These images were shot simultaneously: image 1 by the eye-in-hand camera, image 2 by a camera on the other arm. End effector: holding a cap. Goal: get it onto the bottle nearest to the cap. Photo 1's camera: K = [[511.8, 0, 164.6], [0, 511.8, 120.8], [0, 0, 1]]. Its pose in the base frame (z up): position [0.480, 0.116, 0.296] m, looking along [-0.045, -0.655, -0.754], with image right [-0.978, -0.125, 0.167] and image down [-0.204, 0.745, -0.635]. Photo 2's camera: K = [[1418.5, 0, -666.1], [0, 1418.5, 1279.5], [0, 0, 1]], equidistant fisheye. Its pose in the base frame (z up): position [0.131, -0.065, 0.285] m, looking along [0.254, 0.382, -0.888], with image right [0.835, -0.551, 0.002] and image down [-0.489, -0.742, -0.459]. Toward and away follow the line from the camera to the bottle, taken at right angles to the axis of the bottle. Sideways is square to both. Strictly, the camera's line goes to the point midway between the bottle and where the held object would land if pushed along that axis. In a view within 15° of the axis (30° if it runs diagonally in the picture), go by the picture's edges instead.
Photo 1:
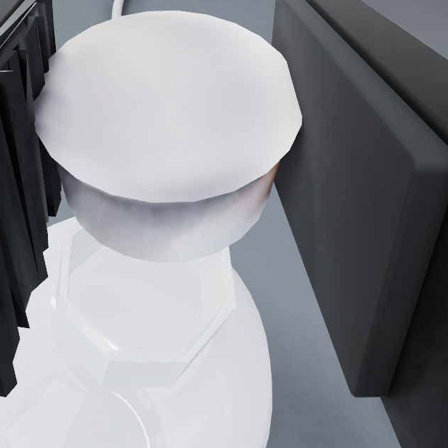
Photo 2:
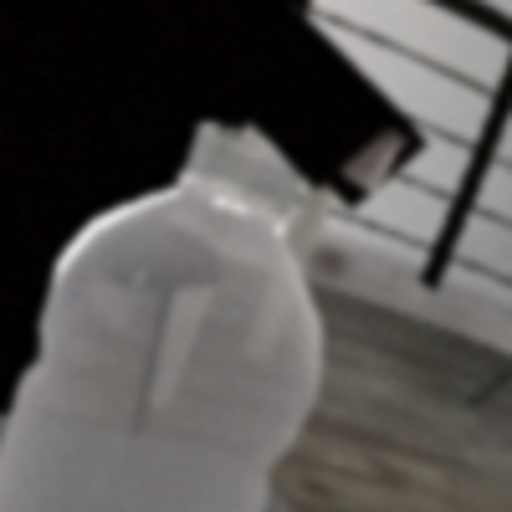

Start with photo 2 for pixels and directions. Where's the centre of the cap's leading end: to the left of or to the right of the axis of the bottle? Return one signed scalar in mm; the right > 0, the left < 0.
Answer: 13

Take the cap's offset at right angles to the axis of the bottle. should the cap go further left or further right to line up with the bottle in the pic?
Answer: further left

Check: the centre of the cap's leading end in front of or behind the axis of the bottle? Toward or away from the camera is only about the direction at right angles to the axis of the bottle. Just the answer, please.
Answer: in front

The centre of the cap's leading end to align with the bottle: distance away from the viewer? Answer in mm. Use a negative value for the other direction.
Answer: 6

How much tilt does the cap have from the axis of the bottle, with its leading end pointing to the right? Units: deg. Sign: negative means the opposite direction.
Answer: -5

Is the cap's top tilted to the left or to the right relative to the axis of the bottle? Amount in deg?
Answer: right, 5°

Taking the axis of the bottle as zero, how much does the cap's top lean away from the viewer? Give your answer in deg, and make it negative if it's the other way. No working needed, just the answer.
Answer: 9

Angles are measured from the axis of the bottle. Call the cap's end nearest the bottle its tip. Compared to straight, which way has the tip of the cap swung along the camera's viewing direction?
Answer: Toward the camera
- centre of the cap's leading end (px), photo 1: (167, 167)
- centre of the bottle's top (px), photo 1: (148, 268)
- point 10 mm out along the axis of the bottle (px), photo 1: (159, 235)
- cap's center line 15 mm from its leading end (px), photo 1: (167, 98)
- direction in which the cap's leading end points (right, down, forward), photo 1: [0.00, 0.67, 0.74]
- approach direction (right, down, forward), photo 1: [-0.17, 0.63, 0.75]
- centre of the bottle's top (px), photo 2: (253, 145)
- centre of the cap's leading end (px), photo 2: (312, 157)
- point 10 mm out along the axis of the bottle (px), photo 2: (266, 110)
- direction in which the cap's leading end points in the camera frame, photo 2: [-0.15, 0.52, 0.84]
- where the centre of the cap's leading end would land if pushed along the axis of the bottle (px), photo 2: (306, 174)
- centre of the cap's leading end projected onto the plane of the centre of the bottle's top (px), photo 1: (162, 184)
